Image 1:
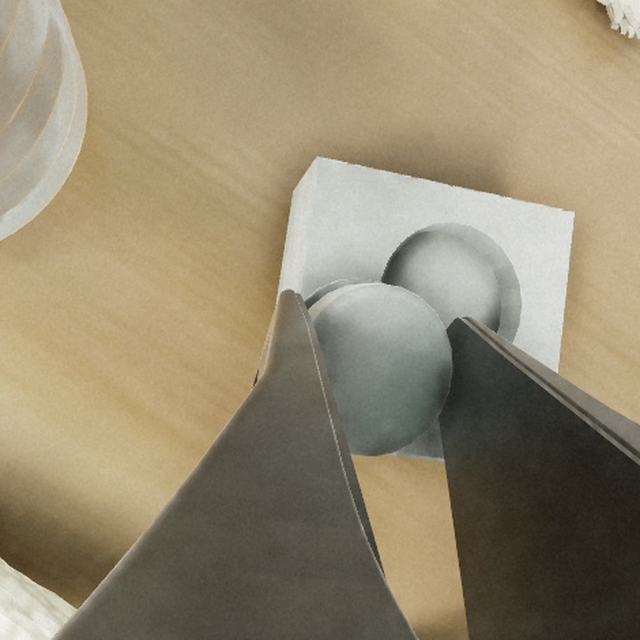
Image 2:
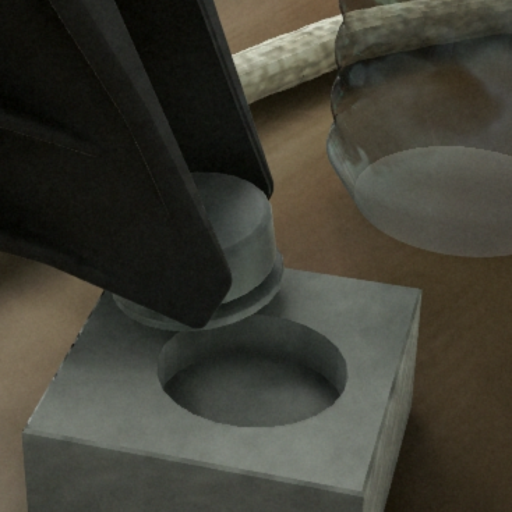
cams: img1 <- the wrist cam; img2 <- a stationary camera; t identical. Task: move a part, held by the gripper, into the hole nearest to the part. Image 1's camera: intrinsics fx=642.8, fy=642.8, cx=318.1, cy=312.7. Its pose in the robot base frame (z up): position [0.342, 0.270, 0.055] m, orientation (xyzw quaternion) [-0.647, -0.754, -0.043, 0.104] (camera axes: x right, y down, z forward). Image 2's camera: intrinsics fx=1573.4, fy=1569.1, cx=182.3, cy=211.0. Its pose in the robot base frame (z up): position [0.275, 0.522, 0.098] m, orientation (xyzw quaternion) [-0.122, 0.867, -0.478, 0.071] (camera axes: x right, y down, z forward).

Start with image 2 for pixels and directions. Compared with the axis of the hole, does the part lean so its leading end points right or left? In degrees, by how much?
8° right
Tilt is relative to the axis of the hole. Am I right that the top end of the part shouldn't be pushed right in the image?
No
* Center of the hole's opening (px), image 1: [451, 301]
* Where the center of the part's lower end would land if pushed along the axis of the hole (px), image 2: [197, 290]
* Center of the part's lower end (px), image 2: [197, 278]
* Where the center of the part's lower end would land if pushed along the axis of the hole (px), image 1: [349, 361]
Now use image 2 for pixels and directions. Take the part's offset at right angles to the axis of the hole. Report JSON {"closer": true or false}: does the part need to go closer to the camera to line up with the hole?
{"closer": true}
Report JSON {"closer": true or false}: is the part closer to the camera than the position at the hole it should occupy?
{"closer": false}
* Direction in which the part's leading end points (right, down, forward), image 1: [-0.27, -0.06, 0.96]
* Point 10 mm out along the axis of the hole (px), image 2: [252, 319]
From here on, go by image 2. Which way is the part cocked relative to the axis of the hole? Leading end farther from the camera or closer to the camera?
Farther
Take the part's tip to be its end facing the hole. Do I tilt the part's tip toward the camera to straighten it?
Yes.
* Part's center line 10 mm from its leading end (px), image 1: [372, 369]
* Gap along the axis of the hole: 3 mm
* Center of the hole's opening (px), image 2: [251, 368]
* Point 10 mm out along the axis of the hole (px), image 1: [474, 297]
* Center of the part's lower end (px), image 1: [353, 361]
